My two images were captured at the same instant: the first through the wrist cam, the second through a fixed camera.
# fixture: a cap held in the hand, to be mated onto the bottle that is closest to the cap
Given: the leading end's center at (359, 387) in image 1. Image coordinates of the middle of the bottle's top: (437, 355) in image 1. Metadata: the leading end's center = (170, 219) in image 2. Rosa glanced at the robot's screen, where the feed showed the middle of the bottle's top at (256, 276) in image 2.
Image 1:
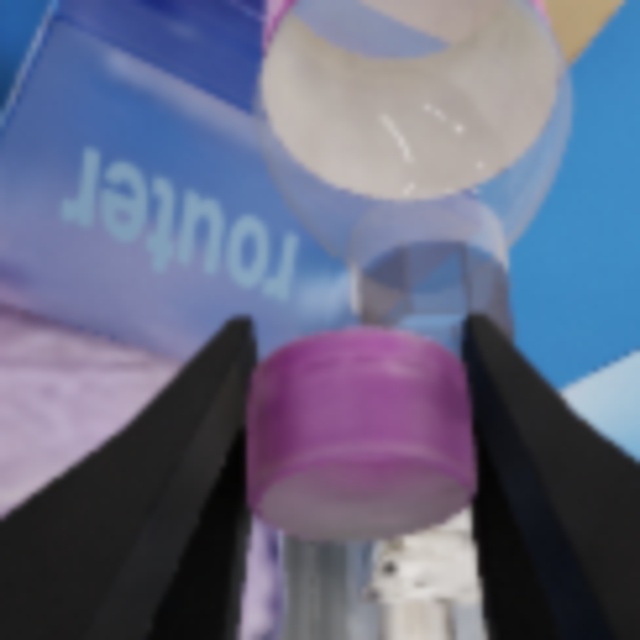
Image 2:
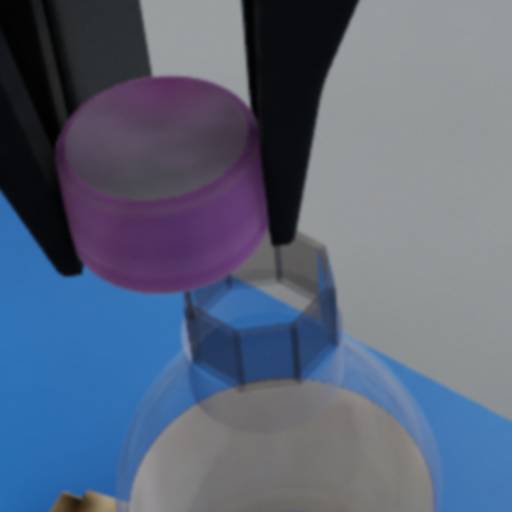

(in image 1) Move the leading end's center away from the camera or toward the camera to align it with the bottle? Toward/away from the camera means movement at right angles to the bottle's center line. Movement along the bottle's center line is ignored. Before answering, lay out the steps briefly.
Image 1: leading end at (359, 387), bottle at (437, 355)
Image 2: leading end at (170, 219), bottle at (256, 276)
Let g be the gap along the axis, d the offset away from image 1's camera, and s the offset to the right in image 1
s ≈ -11.6 mm
In image 1 it looks 3.2 mm out along the axis: 0.83 g + 0.56 d + 0.03 s = 3.2
In image 2 it looks 9.8 mm out along the axis: 0.69 g - 0.72 d + 0.06 s = 9.8
Solving: g = 8.6 mm, d = -6.4 mm
Answer: away
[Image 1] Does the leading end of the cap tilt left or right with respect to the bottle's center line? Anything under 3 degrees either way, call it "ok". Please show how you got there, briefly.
Leading end at (359, 387)
10 mm back along its center line: (361, 453)
If it were straight, that would be at (361, 452)
The difference has a component of 0.1 px right
At about 7.63 px/mm, that's 0.1 / 7.63 = 0.0 mm
Its rear end leans asin(0.0 / 10) = 0° that way
Answer: ok
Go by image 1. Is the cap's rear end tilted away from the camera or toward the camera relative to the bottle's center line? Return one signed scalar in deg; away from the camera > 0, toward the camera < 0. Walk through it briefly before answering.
Leading end at (359, 387)
10 mm back along its center line: (361, 453)
If it were straight, that would be at (361, 452)
The difference has a component of 1.5 px away from the camera
At about 3.64 px/mm, that's 1.5 / 3.64 = 0.4 mm
Its rear end leans asin(0.4 / 10) = 2° that way, so its leading end points toward the camera
Answer: 2
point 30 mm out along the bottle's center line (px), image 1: (457, 549)
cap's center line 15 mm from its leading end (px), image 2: (158, 145)
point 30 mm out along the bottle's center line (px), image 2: (240, 122)
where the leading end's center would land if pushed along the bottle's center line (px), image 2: (177, 259)
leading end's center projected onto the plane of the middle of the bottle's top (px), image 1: (357, 336)
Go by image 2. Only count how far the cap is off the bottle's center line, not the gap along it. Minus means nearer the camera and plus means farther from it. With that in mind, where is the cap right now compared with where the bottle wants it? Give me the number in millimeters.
+6.0 mm
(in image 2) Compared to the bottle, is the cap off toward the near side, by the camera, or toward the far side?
Toward the far side, 6.0 mm.
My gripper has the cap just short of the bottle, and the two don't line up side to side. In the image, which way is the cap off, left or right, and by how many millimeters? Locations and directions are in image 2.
Left, 11.8 mm
